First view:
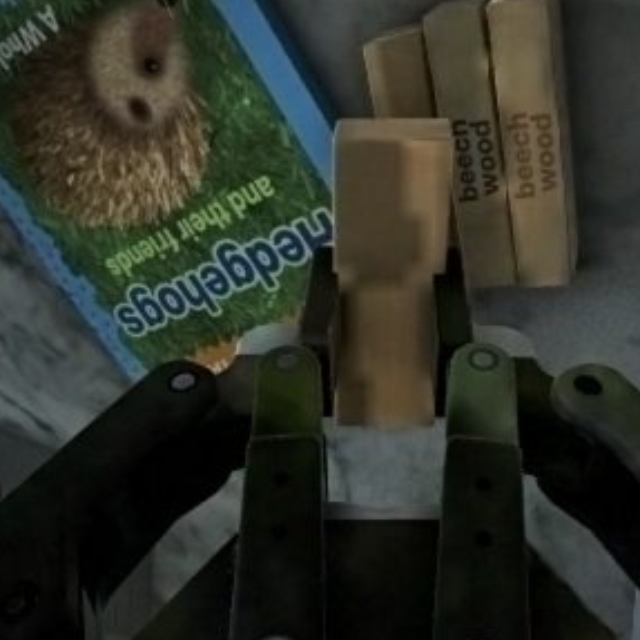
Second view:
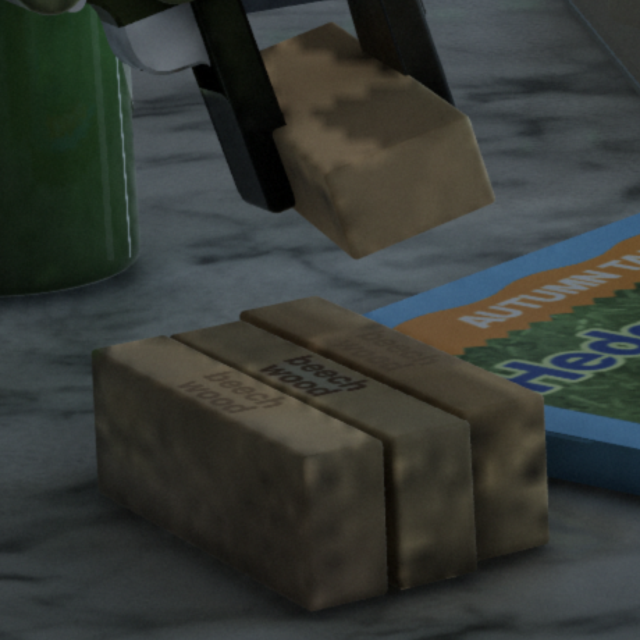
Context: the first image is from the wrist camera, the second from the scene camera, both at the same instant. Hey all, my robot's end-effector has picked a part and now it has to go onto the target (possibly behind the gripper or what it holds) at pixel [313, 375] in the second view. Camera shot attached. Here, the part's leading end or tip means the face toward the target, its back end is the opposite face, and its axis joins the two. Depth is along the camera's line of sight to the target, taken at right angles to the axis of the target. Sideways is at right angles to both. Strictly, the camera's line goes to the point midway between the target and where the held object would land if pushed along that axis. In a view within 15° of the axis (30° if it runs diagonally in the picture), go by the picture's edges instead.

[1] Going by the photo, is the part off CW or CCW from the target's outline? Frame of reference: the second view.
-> It's off 13° CW.
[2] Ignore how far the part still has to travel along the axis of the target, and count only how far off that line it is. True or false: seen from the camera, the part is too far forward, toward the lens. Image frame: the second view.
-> False
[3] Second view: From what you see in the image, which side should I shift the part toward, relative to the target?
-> The left
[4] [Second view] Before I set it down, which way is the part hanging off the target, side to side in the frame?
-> Right
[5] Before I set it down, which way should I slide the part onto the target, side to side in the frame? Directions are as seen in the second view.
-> Left
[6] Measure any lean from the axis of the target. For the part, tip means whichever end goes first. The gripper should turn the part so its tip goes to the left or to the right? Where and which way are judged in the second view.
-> So the tip goes to the left.
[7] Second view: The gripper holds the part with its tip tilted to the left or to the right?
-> The tip is tilted to the right.
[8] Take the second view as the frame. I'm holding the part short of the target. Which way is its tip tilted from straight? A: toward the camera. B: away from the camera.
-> B
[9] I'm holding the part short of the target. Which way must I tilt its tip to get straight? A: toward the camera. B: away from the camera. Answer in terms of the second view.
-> A
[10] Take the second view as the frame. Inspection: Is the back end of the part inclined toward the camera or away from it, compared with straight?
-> The back end is inclined 4° toward the camera.
